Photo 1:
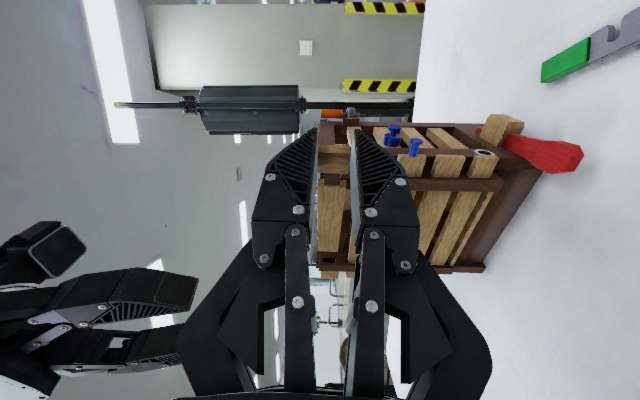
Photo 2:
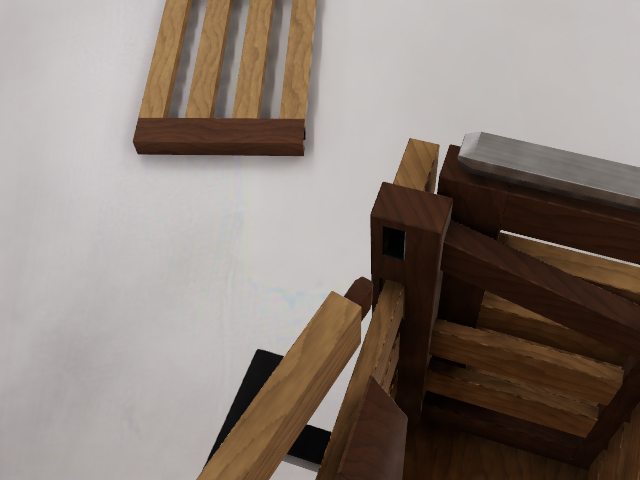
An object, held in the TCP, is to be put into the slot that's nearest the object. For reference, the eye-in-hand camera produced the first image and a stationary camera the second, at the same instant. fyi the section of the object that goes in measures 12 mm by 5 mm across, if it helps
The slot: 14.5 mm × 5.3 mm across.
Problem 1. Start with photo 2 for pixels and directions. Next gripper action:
Swing the object's back end 14° right and 2° towards the camera, pivoting on its leading end. Move the object 2.8 mm right and 1.7 mm away from the camera. Then slide it straight in.
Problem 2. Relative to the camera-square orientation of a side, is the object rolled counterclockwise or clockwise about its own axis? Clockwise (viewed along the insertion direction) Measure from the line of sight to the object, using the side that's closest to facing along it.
counterclockwise
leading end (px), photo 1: [327, 252]
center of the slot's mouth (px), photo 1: [329, 260]
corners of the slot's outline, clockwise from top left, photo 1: [323, 258], [335, 258], [335, 262], [322, 261]
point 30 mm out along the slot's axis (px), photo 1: [329, 242]
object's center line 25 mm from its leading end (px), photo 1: [328, 241]
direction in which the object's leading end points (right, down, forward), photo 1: [0.00, 0.66, 0.76]
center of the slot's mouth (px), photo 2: [394, 244]
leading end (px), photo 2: [367, 287]
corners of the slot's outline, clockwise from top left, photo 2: [384, 227], [404, 232], [403, 260], [383, 255]
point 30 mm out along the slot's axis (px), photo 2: [361, 337]
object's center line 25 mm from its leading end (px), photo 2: [316, 361]
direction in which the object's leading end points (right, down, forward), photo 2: [0.55, -0.73, 0.42]
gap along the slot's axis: 16.5 mm
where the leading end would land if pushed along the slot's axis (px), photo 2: [385, 238]
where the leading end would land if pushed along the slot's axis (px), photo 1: [327, 261]
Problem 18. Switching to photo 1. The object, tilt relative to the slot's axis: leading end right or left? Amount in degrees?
1° left
